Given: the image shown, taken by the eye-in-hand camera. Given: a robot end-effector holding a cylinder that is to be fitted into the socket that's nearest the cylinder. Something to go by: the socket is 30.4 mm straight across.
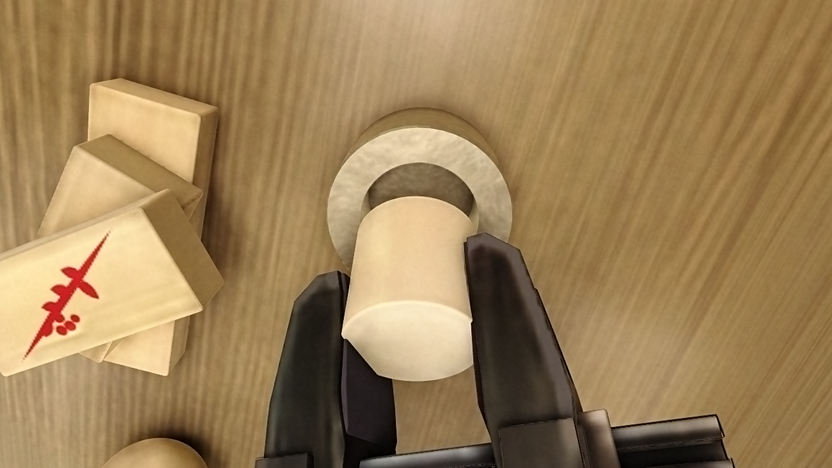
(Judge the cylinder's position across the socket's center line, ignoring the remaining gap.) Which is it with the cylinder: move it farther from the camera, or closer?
Move it closer to the camera, 2 mm.
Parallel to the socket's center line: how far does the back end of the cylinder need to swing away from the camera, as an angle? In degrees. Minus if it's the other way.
-22
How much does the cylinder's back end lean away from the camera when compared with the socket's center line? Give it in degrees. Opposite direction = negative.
22
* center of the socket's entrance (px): (419,220)
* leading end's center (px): (417,240)
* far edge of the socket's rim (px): (415,272)
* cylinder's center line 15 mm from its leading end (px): (415,288)
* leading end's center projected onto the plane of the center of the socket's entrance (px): (418,227)
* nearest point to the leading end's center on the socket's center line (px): (418,232)
